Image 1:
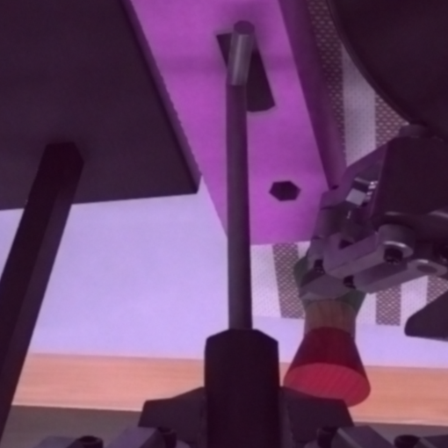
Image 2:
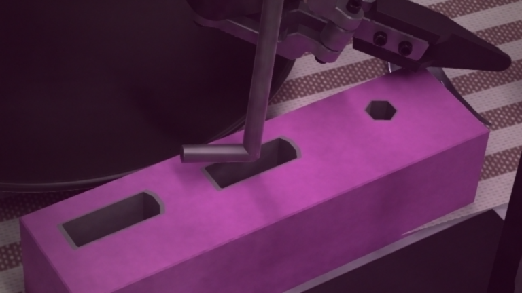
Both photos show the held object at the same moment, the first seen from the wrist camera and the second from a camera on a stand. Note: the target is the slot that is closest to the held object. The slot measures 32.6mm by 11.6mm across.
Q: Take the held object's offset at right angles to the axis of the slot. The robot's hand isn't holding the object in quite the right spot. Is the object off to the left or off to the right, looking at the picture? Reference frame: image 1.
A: It's off to the left.
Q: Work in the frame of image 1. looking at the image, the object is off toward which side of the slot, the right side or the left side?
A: the left side
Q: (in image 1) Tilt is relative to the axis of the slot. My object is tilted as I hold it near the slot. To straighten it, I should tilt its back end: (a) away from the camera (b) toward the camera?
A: b
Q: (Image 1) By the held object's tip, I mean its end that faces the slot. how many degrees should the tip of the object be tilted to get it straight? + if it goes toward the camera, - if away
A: -6°
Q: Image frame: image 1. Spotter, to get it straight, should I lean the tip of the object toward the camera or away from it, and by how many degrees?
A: Away from the camera, 6°
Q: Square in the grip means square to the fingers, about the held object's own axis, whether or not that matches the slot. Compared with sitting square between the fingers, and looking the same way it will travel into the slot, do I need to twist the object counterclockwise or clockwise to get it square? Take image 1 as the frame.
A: counterclockwise
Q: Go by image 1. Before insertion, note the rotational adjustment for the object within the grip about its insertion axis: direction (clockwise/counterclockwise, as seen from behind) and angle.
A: Counterclockwise, 6°
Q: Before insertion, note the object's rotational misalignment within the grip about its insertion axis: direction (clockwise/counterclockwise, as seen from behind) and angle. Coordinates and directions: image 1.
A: Clockwise, 6°
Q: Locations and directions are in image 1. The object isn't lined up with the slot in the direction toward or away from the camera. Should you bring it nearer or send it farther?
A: Farther
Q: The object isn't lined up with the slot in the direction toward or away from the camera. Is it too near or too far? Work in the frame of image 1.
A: Too near
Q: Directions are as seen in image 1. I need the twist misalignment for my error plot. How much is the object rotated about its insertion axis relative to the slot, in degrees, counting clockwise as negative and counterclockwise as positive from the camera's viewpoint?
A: -21°
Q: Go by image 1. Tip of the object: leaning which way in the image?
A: Left
